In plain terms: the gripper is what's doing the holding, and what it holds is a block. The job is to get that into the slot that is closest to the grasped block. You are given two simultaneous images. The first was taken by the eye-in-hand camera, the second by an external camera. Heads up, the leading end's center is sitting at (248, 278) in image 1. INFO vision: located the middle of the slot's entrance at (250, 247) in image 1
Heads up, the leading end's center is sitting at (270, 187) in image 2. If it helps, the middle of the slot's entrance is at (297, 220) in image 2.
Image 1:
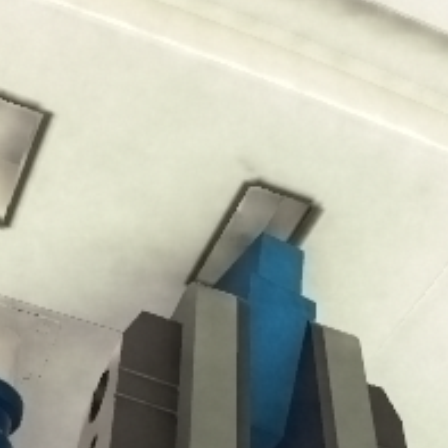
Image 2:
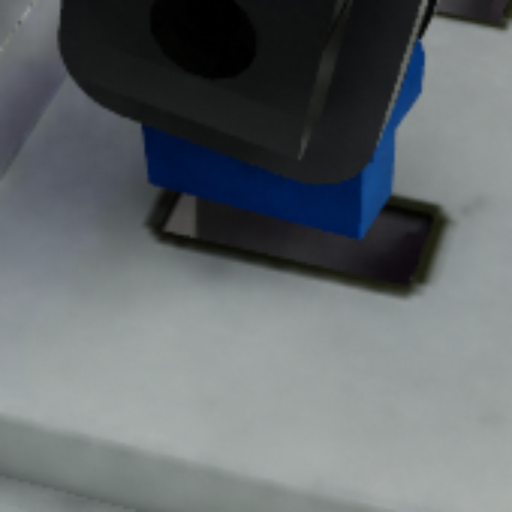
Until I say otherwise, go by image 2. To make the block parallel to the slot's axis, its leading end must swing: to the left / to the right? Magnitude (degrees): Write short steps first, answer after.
Leading end at (270, 187)
10 mm back along its center line: (266, 80)
If it were straight, that would be at (273, 83)
The difference has a component of 6.8 px to the left
At about 13.76 px/mm, that's 6.8 / 13.76 = 0.5 mm
Its back end leans asin(0.5 / 10) = 3° that way, so its leading end points to the right
=> Left, 3°
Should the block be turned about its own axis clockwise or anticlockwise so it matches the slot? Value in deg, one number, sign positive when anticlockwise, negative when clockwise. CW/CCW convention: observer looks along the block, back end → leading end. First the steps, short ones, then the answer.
Across its leading end, its midline runs from (166, 160) to (378, 216)
Matched to the slot, that would run from (160, 168) to (382, 207)
So it's rolled about 7° clockwise
=> 7
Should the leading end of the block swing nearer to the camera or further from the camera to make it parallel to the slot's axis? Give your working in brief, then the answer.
If it were straight, the block would be seen about 49° from end-on
It's seen about 51° from end-on
Its back end leans 51 - 49 = 2° further from the camera, so its leading end points nearer to the camera
=> Further
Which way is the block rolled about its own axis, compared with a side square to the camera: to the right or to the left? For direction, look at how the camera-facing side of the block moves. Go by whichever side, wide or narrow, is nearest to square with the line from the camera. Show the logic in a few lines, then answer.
Across its leading end, its midline runs from (166, 160) to (378, 216)
Square to the camera, that would run from (154, 190) to (385, 184)
So it's rolled about 25° to the left
=> Left
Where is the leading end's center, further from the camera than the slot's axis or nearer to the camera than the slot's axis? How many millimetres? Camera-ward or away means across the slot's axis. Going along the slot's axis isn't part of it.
Nearer, 0.2 mm
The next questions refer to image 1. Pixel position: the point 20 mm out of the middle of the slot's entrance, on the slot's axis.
(244, 364)
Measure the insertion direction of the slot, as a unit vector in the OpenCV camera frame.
[0.03, -0.75, 0.66]
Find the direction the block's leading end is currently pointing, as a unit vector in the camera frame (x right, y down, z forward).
[0.07, -0.77, 0.63]
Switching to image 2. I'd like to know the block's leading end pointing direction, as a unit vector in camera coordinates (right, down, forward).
[-0.02, 0.69, 0.72]
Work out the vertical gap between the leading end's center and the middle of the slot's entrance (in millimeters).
3.5 mm
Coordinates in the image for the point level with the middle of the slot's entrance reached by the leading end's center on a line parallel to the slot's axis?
(269, 221)
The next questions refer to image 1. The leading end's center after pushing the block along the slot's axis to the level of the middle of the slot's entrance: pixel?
(249, 259)
